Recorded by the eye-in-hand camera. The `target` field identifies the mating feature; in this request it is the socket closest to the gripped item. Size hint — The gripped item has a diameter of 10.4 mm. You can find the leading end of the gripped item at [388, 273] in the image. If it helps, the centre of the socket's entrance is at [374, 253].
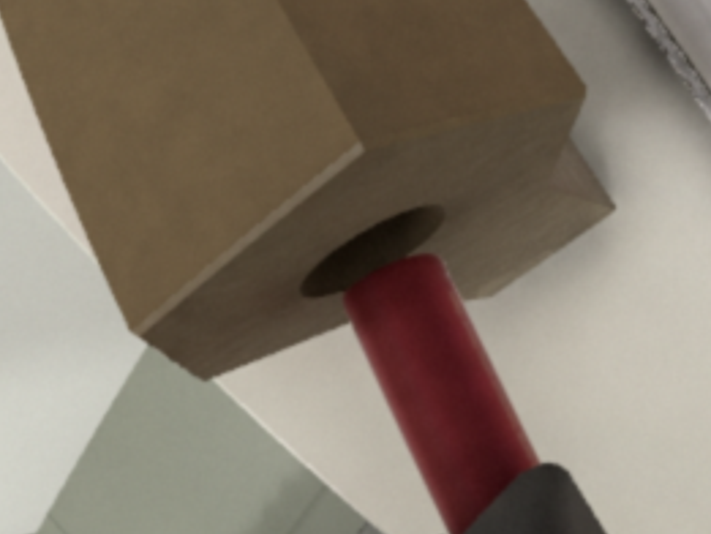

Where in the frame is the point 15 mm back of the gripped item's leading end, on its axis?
[457, 421]
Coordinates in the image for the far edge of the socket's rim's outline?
[384, 270]
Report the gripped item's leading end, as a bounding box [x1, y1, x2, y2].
[337, 247, 438, 298]
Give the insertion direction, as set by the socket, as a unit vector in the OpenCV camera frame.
[-0.52, -0.83, 0.21]
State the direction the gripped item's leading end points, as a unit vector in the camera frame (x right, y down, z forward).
[-0.43, -0.87, 0.22]
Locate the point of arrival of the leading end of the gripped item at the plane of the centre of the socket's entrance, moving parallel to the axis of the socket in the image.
[378, 256]
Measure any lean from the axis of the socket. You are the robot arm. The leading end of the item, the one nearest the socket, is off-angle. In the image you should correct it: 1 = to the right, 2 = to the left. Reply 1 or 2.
2
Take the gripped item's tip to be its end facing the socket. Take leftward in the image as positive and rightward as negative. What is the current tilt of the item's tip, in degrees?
-5.8°
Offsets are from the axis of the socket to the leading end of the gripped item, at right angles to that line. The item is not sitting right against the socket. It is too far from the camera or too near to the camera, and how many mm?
Too far from the camera, by 1.9 mm.
